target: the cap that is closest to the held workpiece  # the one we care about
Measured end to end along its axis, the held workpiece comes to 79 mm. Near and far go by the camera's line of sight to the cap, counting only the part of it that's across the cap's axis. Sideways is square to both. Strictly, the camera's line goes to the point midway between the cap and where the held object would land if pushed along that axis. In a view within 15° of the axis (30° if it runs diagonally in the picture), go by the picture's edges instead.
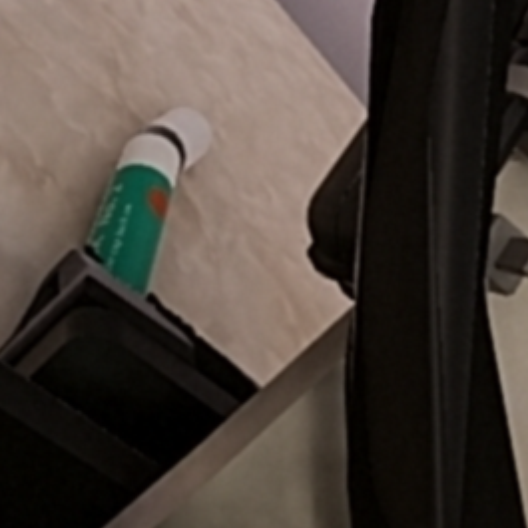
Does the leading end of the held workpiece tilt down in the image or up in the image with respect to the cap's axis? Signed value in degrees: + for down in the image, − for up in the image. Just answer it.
-23

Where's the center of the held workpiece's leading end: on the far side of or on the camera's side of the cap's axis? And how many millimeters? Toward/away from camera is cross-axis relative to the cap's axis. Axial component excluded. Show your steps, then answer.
Leading end at (152, 156), cap at (159, 152)
Gap along the axis ≈ 7.5 mm
Pushed straight in, it lands at (162, 148)
Its miss has a component of 4.7 px towards the camera
Scale that way ≈ 2.57 px/mm
Offset = 4.7 / 2.57 = 1.8 mm
Answer: Camera's side, 1.8 mm

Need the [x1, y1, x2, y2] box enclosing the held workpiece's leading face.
[124, 133, 179, 177]

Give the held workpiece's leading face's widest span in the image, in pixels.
56 px

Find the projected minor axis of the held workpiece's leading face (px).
43 px

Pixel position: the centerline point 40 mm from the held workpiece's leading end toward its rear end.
(123, 245)

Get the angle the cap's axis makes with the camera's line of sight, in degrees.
33 degrees

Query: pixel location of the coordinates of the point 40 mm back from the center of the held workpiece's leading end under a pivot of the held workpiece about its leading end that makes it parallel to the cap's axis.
(85, 203)

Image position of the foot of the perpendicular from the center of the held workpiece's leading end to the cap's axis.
(149, 159)

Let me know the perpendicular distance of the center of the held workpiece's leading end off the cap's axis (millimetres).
1.9 mm
